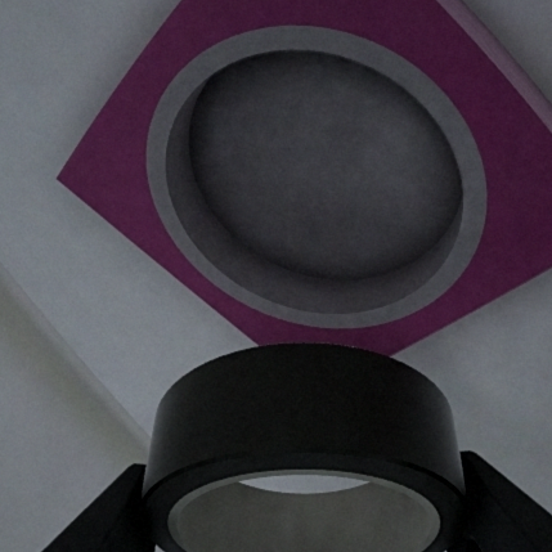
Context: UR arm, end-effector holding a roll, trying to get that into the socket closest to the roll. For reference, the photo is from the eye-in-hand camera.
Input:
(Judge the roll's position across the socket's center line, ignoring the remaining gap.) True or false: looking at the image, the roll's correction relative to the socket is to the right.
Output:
False
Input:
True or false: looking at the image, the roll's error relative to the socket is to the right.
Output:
True
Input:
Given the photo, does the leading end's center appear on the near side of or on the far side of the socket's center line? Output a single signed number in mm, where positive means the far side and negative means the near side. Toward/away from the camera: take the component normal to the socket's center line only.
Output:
+27
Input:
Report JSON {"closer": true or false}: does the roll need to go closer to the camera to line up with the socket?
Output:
{"closer": true}
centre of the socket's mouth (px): (307, 197)
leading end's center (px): (304, 440)
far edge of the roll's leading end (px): (273, 504)
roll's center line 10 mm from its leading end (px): (304, 491)
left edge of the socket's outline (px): (166, 149)
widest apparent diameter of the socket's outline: 306 px
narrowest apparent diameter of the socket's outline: 253 px
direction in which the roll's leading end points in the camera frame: [0.02, -0.73, 0.69]
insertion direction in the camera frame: [0.26, -0.67, 0.69]
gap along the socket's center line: 29 mm
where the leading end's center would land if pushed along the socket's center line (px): (339, 327)
